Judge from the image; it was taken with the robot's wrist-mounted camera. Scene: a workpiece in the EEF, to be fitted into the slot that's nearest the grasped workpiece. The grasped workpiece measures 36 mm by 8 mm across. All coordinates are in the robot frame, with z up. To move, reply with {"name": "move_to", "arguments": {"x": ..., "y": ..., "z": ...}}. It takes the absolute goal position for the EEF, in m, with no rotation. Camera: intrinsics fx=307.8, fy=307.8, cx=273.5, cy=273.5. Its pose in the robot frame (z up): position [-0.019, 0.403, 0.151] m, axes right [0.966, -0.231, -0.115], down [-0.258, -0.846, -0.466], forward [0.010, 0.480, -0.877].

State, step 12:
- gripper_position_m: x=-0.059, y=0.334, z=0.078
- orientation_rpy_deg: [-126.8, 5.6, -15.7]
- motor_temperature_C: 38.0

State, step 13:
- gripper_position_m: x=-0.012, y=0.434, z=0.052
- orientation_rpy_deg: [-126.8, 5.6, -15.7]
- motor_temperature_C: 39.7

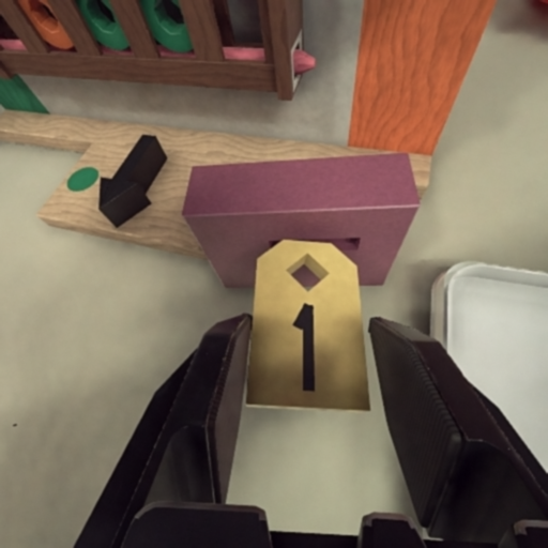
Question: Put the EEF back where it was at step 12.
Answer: {"name": "move_to", "arguments": {"x": -0.059, "y": 0.334, "z": 0.078}}
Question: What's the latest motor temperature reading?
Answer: 39.7 C
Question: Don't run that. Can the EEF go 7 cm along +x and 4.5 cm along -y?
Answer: {"name": "move_to", "arguments": {"x": 0.058, "y": 0.389, "z": 0.052}}
